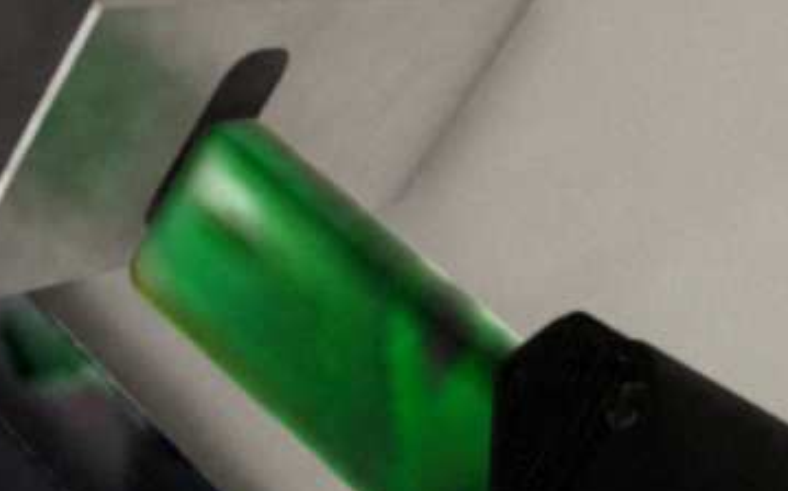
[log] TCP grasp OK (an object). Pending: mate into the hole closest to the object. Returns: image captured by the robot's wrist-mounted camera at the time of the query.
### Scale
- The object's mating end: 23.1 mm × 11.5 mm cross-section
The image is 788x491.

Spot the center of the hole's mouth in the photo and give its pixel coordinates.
x=216, y=139
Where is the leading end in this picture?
x=182, y=191
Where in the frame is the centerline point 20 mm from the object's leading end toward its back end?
x=313, y=310
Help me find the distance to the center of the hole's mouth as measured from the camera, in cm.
20.5 cm
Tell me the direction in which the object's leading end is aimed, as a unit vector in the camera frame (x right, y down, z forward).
[-0.72, -0.65, 0.25]
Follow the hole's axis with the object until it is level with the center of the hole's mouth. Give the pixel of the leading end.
x=171, y=180
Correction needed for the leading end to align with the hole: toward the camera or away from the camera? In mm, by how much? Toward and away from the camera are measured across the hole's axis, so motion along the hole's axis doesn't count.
1.6 mm away
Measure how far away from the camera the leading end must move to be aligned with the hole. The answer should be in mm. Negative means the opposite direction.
1.6
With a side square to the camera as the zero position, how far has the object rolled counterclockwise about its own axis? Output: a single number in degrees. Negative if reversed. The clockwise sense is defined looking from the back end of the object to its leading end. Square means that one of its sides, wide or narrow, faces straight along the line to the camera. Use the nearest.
29
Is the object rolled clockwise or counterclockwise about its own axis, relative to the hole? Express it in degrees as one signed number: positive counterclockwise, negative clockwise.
1
